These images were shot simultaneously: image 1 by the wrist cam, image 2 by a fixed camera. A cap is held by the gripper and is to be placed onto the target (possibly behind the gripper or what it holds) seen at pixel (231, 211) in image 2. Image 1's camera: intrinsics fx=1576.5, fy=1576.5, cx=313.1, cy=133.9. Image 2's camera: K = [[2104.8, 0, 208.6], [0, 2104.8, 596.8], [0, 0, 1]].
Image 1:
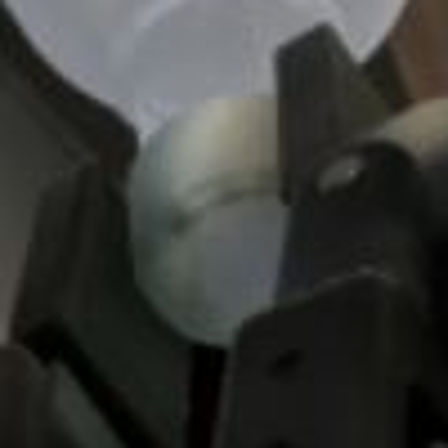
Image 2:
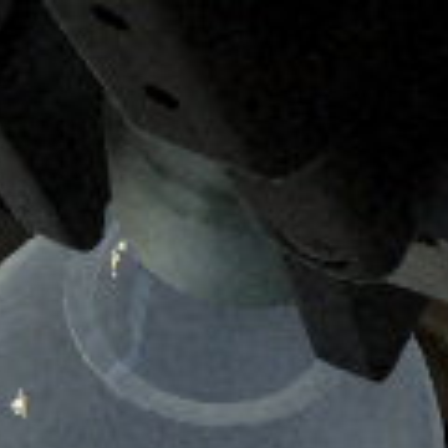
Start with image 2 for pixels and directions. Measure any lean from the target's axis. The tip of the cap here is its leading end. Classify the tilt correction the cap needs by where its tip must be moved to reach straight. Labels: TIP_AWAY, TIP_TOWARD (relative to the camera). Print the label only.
TIP_TOWARD
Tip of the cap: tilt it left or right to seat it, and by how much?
Left by 7°
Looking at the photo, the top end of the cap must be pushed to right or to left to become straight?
right
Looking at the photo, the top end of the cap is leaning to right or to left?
left
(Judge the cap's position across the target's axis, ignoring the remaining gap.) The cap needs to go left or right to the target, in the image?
Left
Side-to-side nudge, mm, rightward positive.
-1.7 mm
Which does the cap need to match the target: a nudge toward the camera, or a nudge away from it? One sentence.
It needs a nudge toward the camera.
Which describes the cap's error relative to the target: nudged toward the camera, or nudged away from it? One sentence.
It's nudged away from the camera.
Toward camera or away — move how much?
1.1 mm toward the camera.
